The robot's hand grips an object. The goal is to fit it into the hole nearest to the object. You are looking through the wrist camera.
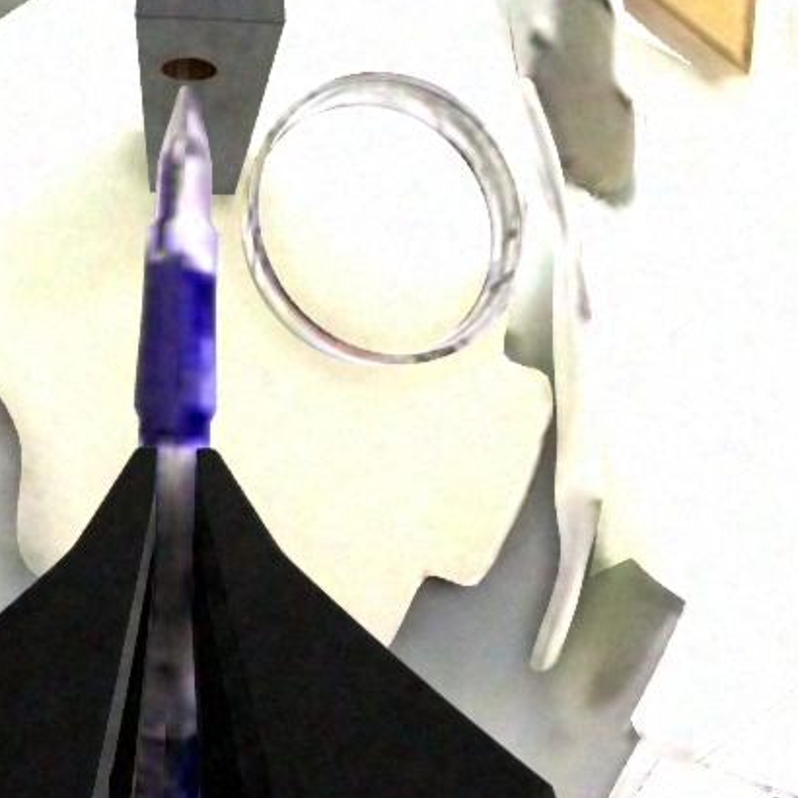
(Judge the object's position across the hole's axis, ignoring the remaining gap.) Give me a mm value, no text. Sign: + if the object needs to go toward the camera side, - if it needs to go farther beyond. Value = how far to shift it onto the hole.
-3.2
